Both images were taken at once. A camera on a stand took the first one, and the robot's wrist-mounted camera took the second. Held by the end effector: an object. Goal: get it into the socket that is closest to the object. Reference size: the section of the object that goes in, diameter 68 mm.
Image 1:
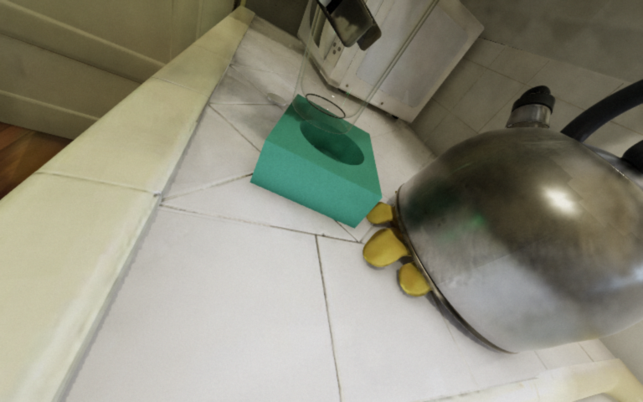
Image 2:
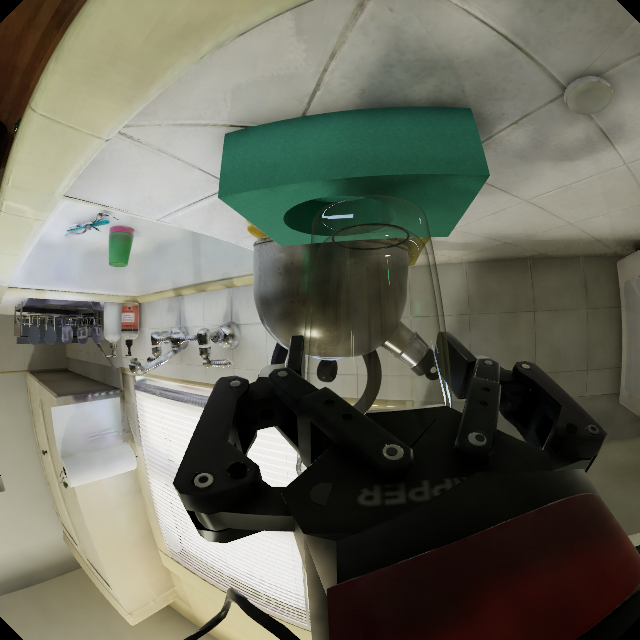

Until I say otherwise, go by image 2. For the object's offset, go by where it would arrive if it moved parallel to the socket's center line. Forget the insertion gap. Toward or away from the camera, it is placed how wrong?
Too much toward the camera
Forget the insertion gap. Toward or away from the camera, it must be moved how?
Away from the camera
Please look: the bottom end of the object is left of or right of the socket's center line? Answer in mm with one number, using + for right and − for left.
17.7
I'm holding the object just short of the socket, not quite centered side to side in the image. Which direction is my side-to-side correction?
Leftward.
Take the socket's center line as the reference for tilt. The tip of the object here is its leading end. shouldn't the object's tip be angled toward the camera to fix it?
yes
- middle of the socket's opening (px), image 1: (333, 141)
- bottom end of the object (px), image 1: (320, 117)
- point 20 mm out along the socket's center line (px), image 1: (343, 123)
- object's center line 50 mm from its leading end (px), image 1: (344, 65)
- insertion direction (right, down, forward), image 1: [-0.45, 0.67, 0.59]
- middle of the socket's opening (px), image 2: (339, 219)
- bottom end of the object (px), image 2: (369, 217)
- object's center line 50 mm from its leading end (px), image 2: (374, 306)
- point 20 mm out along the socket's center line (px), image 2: (340, 249)
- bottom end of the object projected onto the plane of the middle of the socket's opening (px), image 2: (368, 204)
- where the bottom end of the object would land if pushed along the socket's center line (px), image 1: (317, 124)
